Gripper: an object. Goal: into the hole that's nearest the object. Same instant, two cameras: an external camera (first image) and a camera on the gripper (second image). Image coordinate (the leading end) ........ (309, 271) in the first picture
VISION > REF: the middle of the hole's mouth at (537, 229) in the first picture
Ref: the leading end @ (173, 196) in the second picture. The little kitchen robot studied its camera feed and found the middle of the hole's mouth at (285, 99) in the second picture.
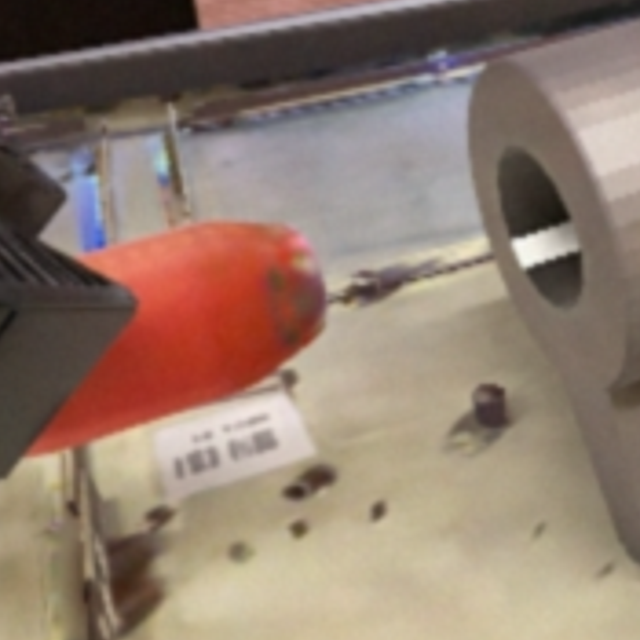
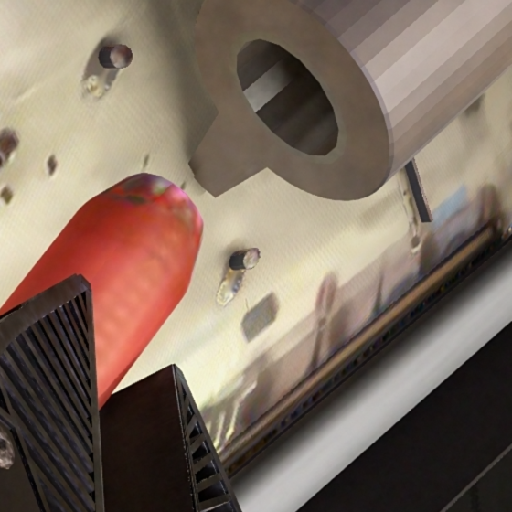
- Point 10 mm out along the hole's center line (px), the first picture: (468, 252)
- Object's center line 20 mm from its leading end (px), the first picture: (161, 322)
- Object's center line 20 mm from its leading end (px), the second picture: (104, 285)
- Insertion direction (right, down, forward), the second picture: [0.73, -0.65, 0.21]
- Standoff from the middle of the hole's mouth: 30.6 mm
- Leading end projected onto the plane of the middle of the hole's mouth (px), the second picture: (293, 91)
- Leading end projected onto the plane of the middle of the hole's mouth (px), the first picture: (530, 204)
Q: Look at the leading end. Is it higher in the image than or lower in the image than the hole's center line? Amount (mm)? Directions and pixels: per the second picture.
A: Higher, 0.2 mm
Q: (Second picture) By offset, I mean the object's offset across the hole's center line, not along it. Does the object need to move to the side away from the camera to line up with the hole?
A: Yes
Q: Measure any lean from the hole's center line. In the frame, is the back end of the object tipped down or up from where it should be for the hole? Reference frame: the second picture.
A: down
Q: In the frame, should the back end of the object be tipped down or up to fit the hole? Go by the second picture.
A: up
